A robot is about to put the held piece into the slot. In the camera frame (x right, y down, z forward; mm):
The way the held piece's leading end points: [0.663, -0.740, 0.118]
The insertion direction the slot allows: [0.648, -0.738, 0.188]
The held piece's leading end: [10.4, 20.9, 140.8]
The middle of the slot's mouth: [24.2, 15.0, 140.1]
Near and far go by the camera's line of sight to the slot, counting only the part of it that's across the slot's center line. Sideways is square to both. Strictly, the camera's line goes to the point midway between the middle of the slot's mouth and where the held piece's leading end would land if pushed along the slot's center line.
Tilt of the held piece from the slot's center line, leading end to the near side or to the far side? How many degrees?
near side, 4°
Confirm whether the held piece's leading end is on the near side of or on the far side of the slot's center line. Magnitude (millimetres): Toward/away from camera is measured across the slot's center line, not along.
far side, 2.1 mm
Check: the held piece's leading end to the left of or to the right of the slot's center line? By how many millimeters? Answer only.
left, 6.9 mm
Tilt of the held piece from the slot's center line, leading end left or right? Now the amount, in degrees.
right, 1°
